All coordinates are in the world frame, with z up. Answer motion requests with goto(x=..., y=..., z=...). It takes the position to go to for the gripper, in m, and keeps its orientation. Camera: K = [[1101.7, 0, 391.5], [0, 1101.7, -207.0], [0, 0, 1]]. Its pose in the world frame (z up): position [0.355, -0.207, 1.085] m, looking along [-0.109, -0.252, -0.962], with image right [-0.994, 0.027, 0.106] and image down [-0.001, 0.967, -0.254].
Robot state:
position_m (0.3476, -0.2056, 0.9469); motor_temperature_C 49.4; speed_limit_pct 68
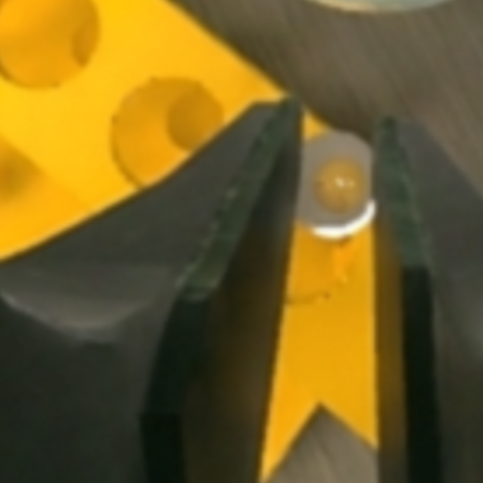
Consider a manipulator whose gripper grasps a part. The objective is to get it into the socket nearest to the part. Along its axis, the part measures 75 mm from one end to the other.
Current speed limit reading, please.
68%
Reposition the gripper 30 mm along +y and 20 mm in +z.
goto(x=0.3476, y=-0.1756, z=0.9669)
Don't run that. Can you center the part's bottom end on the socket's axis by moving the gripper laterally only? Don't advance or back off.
goto(x=0.3552, y=-0.1950, z=0.9469)
